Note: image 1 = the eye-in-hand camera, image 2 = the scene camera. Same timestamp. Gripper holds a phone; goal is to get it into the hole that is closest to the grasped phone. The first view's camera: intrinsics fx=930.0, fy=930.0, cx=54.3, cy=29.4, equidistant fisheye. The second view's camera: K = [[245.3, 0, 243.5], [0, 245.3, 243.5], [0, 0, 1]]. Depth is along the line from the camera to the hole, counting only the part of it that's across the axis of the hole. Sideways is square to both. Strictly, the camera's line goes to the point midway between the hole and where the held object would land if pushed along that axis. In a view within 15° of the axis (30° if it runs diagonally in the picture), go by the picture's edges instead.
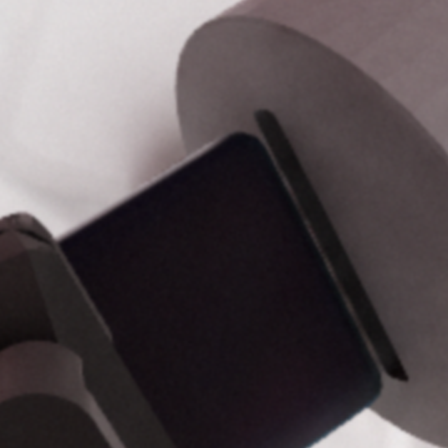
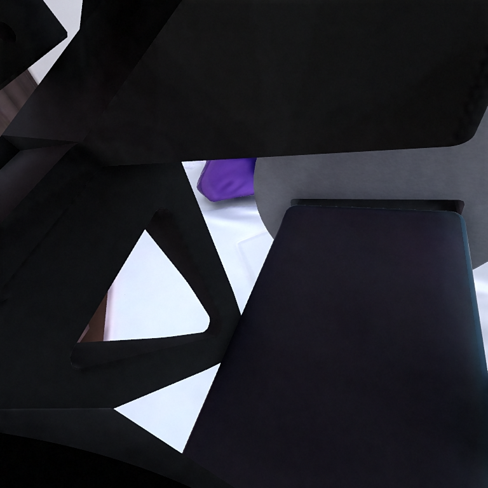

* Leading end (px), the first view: [322, 263]
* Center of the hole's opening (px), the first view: [335, 253]
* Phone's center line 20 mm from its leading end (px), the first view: [246, 314]
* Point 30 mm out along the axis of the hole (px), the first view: [230, 333]
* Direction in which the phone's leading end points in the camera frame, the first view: [0.86, -0.49, 0.16]
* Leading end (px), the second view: [363, 212]
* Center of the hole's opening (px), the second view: [364, 207]
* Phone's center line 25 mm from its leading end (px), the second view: [355, 253]
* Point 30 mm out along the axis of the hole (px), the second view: [355, 248]
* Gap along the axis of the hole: 3.9 mm
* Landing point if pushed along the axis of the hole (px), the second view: [364, 207]
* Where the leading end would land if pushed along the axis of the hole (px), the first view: [335, 253]
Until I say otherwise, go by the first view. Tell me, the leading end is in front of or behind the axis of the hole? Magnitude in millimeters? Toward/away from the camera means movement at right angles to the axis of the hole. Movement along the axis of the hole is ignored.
0.0 mm
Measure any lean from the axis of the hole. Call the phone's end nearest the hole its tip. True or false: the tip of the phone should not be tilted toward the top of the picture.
False
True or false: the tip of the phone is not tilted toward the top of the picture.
True
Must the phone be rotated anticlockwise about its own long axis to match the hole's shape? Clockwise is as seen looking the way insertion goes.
Yes
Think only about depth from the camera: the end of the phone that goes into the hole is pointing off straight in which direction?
Toward the camera
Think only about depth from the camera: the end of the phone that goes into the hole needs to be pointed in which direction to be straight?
Away from the camera
